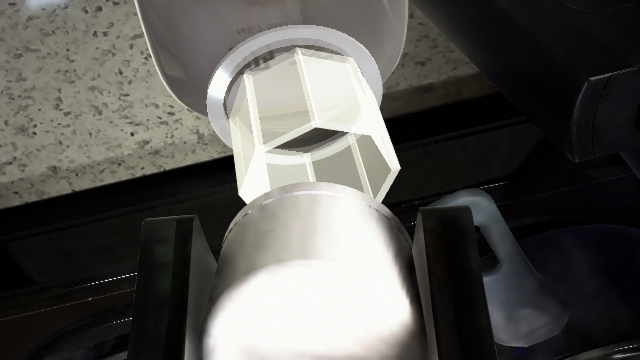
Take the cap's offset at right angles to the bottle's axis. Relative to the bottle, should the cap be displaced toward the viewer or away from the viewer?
Toward the viewer

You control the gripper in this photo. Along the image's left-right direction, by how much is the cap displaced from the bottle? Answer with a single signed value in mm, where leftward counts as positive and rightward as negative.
+3.7 mm

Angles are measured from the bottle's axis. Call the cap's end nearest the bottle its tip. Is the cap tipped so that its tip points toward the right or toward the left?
Its tip points toward the right.

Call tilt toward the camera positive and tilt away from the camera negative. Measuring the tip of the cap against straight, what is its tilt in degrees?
-22°
